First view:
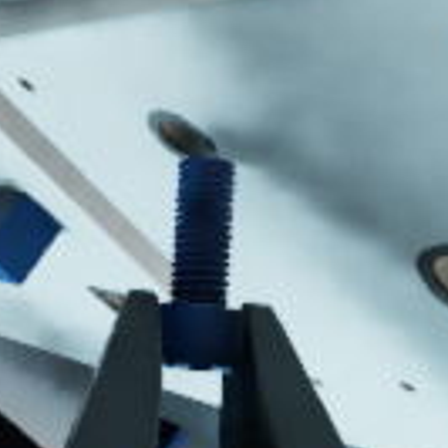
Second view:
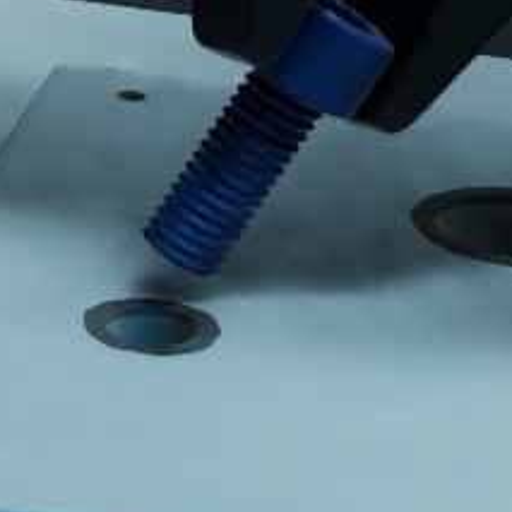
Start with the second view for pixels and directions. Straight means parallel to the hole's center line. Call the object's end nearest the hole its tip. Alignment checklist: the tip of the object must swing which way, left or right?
right
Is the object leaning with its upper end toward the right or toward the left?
Its upper end is leaning toward the right.
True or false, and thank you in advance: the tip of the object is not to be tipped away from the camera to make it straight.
False
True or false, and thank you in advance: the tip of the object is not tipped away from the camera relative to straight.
True
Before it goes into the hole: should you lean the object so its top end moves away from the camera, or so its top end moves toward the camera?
toward
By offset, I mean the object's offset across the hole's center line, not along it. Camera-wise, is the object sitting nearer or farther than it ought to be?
farther
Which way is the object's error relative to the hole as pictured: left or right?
Right
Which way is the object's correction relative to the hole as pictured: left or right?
Left
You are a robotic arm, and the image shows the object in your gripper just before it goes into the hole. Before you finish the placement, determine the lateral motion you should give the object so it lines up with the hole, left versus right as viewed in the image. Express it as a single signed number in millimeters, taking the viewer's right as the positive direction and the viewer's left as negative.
-2 mm
